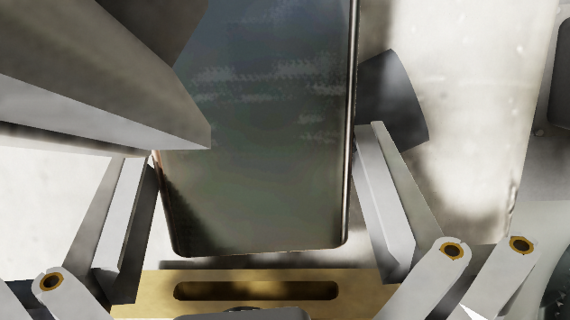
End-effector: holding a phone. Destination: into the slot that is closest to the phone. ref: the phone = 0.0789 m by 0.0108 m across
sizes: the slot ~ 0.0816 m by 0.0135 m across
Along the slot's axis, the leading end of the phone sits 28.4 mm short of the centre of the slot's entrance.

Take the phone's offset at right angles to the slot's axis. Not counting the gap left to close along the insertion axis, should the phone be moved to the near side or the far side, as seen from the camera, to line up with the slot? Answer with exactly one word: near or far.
far

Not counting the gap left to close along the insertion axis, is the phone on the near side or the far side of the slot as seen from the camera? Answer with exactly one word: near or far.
near

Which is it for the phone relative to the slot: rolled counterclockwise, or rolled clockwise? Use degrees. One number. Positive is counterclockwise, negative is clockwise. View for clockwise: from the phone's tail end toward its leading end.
5

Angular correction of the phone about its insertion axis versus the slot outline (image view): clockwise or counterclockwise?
clockwise
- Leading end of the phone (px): (260, 247)
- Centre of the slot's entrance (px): (255, 290)
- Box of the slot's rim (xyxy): [173, 280, 338, 300]
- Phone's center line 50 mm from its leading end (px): (252, 148)
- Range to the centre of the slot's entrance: 22.2 cm
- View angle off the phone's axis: 51 degrees
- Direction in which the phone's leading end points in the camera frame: [0.04, 0.84, 0.53]
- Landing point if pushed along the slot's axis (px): (264, 293)
